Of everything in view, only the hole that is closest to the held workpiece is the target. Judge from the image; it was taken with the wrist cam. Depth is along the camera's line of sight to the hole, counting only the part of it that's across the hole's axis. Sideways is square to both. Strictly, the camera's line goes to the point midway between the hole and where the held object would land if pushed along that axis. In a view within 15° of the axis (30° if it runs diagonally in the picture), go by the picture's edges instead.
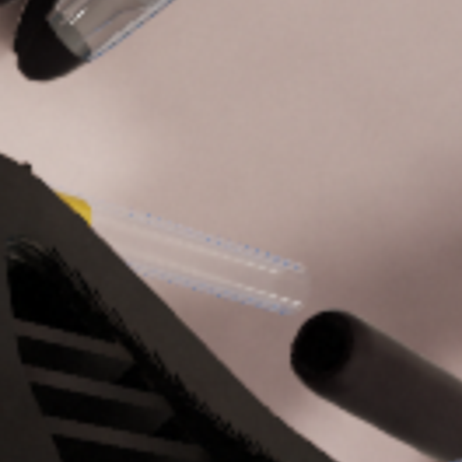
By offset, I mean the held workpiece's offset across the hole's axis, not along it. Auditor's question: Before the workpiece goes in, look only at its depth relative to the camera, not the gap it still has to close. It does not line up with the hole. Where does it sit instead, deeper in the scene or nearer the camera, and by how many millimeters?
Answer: Deeper in the scene, 5.8 mm
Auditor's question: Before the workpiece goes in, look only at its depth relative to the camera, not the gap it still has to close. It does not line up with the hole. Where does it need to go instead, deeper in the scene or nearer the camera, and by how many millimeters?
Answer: Nearer the camera, 5.8 mm
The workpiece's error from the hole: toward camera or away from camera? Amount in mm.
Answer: Away from camera, 5.8 mm.
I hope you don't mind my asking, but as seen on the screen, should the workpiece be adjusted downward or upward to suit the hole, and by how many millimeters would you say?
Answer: Downward, 3.5 mm
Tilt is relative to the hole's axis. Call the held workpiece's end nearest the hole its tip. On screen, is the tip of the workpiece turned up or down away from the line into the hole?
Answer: up
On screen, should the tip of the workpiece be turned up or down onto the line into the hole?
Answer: down
